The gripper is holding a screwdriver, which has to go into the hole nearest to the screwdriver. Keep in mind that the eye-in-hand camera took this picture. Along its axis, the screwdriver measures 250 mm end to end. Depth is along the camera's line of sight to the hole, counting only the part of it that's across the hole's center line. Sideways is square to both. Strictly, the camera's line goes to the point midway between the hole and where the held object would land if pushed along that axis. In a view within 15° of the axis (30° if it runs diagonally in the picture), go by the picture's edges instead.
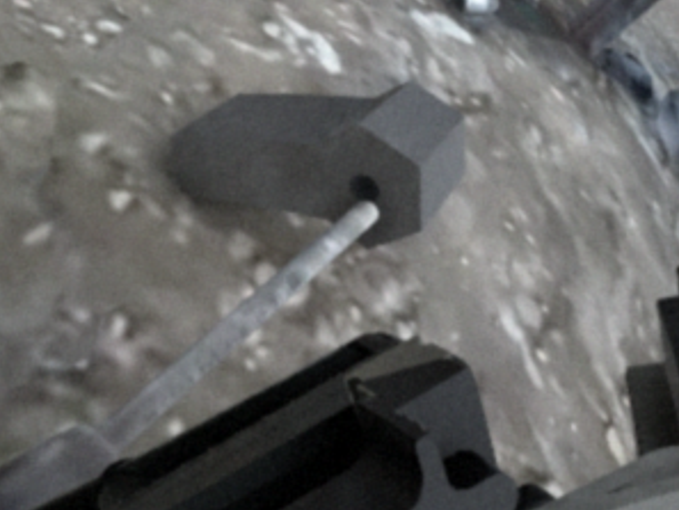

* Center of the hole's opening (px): [364, 189]
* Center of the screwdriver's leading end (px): [367, 211]
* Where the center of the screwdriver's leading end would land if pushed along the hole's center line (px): [372, 206]
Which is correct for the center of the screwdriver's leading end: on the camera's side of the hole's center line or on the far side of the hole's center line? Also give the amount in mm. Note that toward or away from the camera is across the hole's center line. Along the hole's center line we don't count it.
Far side, 3.0 mm
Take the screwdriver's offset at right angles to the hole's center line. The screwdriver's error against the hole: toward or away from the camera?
Away
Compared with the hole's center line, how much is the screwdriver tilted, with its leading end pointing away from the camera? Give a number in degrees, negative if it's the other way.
-6
